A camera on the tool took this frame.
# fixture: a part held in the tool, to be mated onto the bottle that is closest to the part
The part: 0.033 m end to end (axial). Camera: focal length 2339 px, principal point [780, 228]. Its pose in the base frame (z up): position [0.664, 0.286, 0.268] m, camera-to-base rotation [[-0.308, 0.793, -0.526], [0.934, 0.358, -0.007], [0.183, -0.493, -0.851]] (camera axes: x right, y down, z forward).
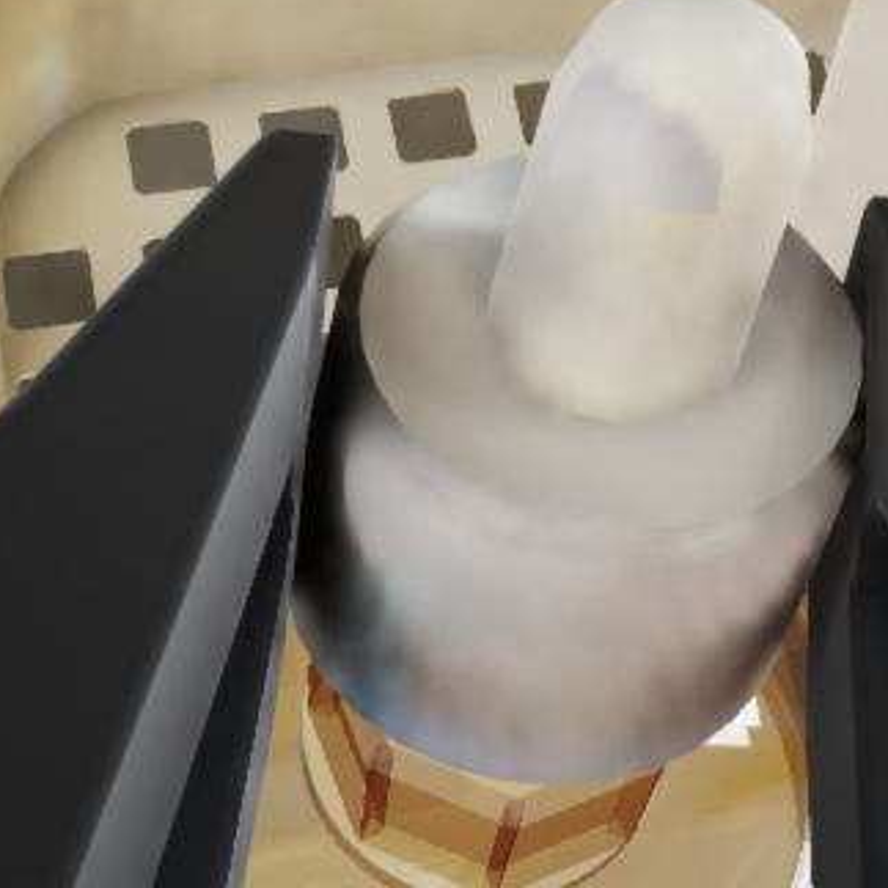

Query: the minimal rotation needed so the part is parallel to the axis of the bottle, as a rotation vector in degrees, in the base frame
[-3, 14, 0]
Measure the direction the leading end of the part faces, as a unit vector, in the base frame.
[0.25, 0.06, -0.97]
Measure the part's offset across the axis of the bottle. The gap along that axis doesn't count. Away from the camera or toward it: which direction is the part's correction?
Toward the camera.
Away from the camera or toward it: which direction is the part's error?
Away from the camera.
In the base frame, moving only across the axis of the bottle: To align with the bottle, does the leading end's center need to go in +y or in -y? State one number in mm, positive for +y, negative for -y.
-0.3
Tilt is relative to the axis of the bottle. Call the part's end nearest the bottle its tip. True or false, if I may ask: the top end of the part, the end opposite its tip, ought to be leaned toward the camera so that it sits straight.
True
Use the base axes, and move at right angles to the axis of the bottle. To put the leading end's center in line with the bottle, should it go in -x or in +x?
+x
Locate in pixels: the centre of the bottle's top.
[515, 627]
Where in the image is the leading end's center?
[542, 560]
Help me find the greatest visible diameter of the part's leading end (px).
512
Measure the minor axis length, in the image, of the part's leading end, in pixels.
411
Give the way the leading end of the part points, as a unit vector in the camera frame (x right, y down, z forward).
[-0.20, 0.70, 0.69]
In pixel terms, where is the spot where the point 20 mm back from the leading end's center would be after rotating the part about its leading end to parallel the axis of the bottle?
[589, 377]
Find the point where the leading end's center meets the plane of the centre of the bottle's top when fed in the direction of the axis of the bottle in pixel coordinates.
[532, 601]
